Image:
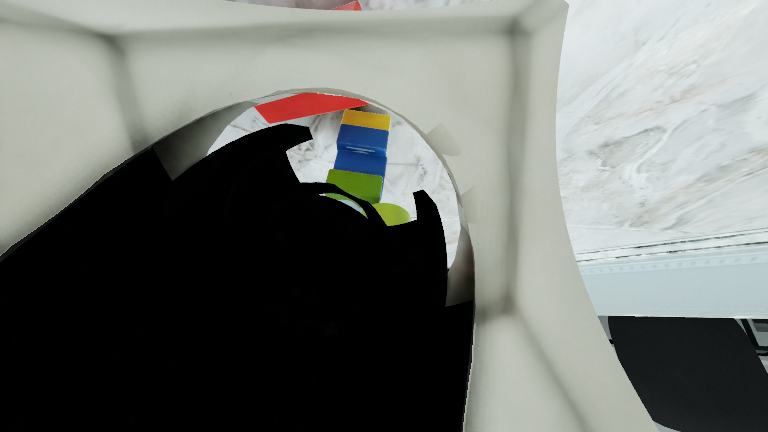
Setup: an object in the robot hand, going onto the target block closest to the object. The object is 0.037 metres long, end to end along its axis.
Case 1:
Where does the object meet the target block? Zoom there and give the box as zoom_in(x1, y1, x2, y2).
zoom_in(270, 70, 520, 320)
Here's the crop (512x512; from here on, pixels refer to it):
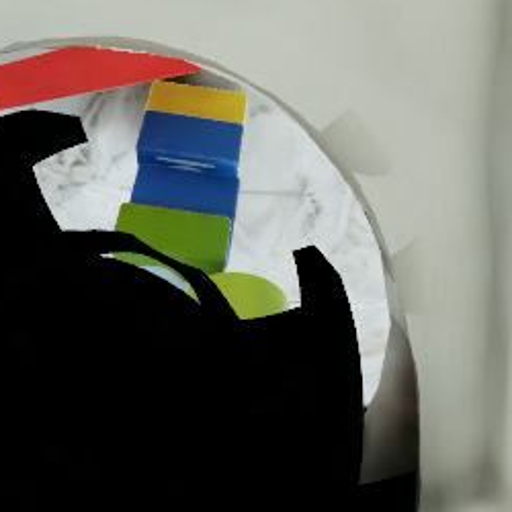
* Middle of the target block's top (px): (169, 282)
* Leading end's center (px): (235, 307)
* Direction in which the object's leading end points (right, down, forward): [0.03, -0.76, 0.65]
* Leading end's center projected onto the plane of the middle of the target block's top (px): (237, 289)
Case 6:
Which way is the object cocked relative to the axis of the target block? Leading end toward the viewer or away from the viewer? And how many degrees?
15° away
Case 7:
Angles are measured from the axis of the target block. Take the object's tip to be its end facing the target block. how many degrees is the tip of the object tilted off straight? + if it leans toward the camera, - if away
-15°
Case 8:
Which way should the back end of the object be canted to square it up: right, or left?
It should be canted left.
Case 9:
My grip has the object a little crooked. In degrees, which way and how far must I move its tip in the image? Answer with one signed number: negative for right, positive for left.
-3°
